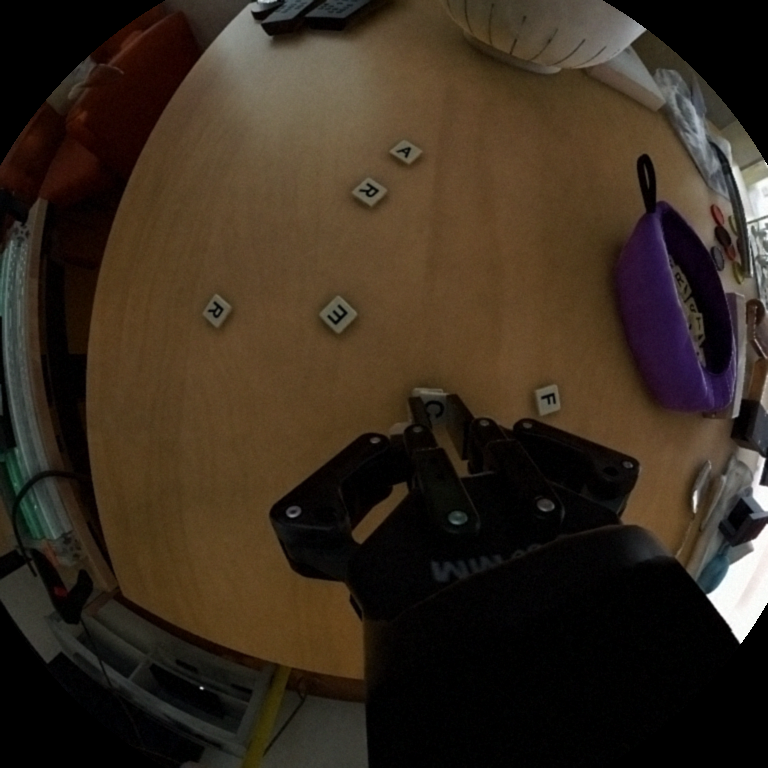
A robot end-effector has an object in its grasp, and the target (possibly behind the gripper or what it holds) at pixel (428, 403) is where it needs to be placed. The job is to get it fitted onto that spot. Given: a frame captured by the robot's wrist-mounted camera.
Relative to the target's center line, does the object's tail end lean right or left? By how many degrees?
Hard to tell from this view: probably between 24 deg left and 12 deg right. A closer look or another angle would help.
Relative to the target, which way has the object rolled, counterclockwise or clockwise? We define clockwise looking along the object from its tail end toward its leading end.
clockwise
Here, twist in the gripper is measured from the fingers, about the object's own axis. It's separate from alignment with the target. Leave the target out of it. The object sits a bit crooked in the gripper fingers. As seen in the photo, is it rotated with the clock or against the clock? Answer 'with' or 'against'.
with
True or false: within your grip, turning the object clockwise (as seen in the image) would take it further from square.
True
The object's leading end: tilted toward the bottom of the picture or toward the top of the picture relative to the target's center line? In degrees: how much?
Unclear from this view: somewhere between 34 deg up and 2 deg down. I'd look again from closer, or from another side.
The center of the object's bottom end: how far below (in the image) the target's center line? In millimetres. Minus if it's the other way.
-0.1
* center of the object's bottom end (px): (432, 407)
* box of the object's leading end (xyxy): [413, 390, 450, 424]
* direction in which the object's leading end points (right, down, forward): [-0.04, -0.25, 0.97]
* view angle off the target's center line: 10 deg
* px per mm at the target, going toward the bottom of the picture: 1.6
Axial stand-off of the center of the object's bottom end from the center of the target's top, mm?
Can't tell exactly when looking along the axis: probably 1 to 21 mm. A look from the side would settle it.
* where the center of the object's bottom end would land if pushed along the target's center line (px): (428, 403)
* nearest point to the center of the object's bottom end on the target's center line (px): (431, 407)
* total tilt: 11 deg
